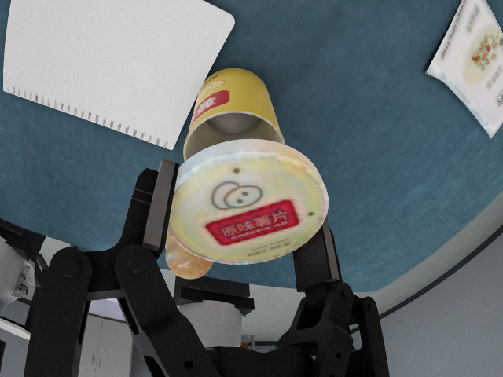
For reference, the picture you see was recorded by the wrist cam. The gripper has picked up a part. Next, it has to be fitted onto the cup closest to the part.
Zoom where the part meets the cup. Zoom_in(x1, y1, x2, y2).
zoom_in(80, 0, 390, 310)
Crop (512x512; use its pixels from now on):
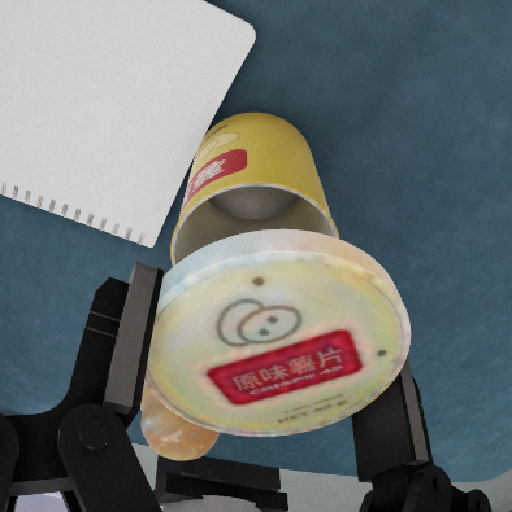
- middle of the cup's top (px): (255, 258)
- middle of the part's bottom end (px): (273, 341)
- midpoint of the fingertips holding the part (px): (271, 328)
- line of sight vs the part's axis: 47 degrees
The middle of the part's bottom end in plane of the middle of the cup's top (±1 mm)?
no
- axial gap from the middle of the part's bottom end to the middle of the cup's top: 57 mm
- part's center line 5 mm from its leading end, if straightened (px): (274, 355)
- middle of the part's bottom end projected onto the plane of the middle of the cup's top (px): (265, 226)
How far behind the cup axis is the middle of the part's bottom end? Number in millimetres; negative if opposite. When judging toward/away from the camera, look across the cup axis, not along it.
-15
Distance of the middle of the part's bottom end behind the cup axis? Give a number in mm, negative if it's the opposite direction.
-15
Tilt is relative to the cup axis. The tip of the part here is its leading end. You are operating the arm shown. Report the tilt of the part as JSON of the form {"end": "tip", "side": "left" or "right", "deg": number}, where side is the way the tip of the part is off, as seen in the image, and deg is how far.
{"end": "tip", "side": "left", "deg": 2}
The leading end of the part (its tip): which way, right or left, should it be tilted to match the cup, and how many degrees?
Right, 2°
